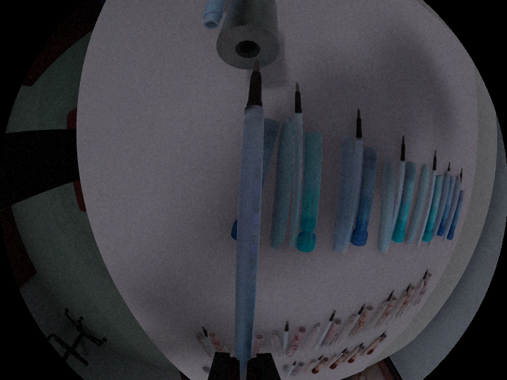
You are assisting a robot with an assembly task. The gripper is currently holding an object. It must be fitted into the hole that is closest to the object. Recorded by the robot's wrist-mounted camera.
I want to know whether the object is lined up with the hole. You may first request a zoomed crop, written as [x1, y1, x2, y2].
[190, 10, 320, 140]
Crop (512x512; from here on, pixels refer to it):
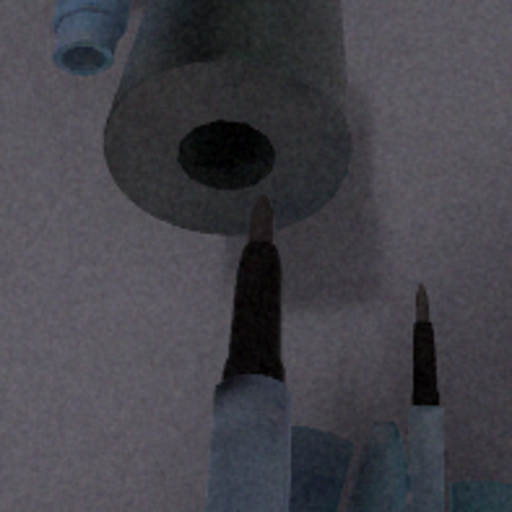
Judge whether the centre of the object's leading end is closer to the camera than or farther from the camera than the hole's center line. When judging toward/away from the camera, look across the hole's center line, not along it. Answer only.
closer
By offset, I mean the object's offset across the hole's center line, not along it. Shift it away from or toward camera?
Away
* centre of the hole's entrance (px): [226, 156]
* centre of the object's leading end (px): [263, 196]
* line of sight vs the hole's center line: 38 degrees
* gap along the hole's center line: 8.3 mm
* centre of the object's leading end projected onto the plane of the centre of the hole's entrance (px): [267, 142]
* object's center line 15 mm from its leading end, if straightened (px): [255, 327]
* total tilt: 1 degree
